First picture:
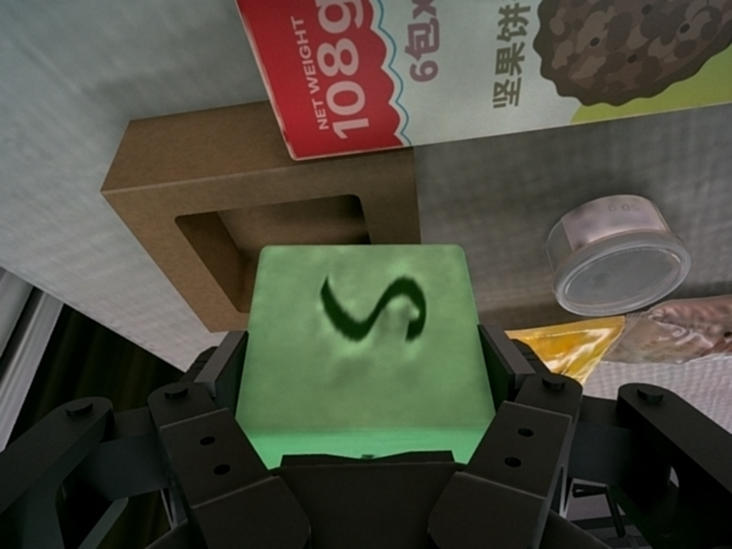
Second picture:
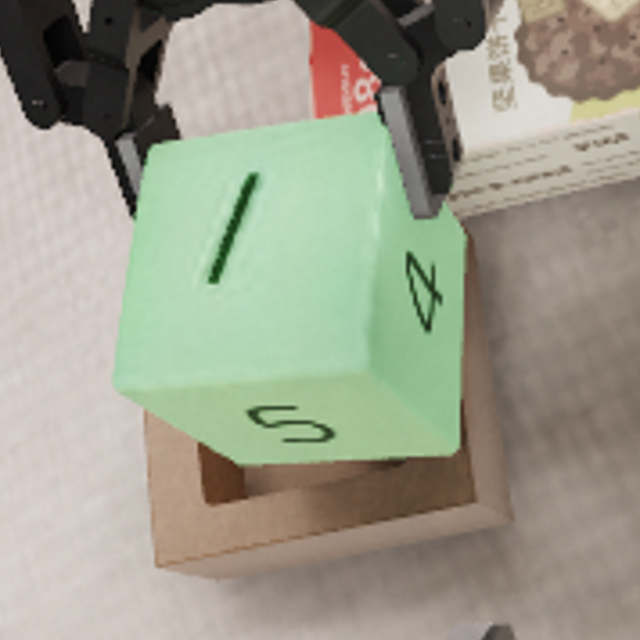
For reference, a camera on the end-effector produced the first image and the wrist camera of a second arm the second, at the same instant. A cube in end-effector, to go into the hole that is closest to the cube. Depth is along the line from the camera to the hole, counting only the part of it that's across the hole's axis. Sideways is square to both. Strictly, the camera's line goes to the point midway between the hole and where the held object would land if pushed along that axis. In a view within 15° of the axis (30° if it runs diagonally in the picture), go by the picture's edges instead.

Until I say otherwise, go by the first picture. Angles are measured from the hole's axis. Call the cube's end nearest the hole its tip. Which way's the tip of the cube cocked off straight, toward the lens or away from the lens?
Away

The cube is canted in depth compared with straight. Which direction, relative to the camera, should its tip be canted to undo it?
Toward the camera

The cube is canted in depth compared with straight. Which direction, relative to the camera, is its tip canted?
Away from the camera

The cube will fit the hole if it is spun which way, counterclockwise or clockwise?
counterclockwise

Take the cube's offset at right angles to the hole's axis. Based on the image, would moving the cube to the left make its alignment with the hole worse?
No

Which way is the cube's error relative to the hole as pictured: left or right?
Right

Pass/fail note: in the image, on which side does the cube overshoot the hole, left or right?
Right

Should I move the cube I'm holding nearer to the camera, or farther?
I should move it farther.

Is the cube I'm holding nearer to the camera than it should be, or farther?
It's nearer than it should be.
